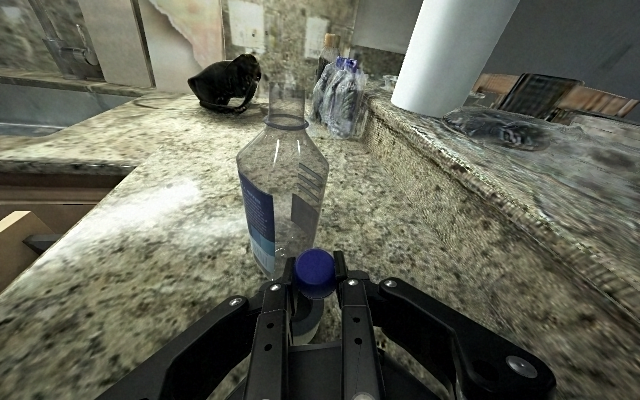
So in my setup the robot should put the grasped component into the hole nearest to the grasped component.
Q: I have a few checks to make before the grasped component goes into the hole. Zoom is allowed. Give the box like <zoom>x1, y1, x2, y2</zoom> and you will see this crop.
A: <zoom>240, 240, 370, 370</zoom>
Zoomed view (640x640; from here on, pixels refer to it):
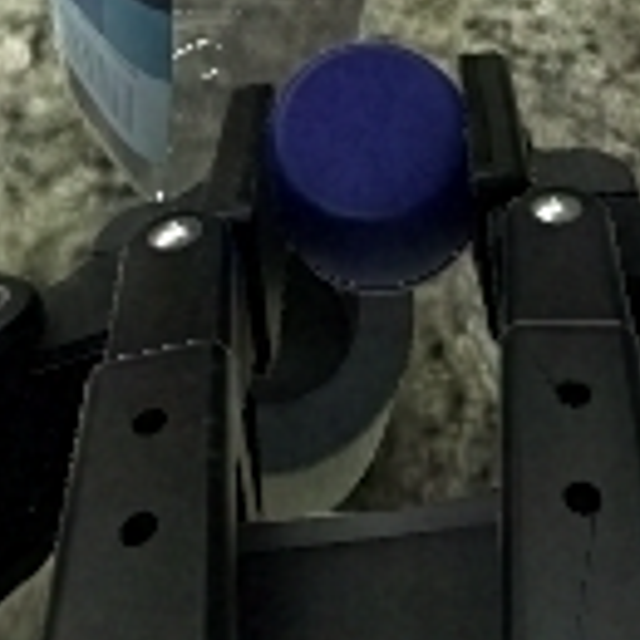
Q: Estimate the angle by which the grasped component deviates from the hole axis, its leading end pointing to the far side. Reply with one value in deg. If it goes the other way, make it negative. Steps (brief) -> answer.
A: Leading end at [381, 192]
20 mm back along its center line: [375, 130]
If it were straight, that would be at [400, 116]
The difference has a component of 16.8 px to the near side
At about 6.39 px/mm, that's 16.8 / 6.39 = 2.6 mm
Its top leans asin(2.6 / 20) = 7° that way, so its leading end points to the far side
Final answer: 7
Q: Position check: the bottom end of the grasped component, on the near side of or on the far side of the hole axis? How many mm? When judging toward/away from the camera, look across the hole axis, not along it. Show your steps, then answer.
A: Leading end at [381, 192], hole at [267, 301]
Gap along the axis ≈ 36.4 mm
Pushed straight in, it lands at [354, 301]
Its miss has a component of 16.9 px to the far side
Scale that way ≈ 5.94 px/mm
Offset = 16.9 / 5.94 = 2.8 mm
Final answer: Far side, 2.8 mm
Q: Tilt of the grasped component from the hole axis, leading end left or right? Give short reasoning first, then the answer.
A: Leading end at [381, 192]
20 mm back along its center line: [375, 130]
If it were straight, that would be at [400, 116]
The difference has a component of 21.9 px left
At about 7.28 px/mm, that's 21.9 / 7.28 = 3.0 mm
Its top leans asin(3.0 / 20) = 9° that way, so its leading end points right
Final answer: Right
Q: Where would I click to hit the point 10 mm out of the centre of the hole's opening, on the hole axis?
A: [270, 274]
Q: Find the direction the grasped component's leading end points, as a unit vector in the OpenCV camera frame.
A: [0.03, 0.71, 0.71]
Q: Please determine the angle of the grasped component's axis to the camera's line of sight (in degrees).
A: 23°
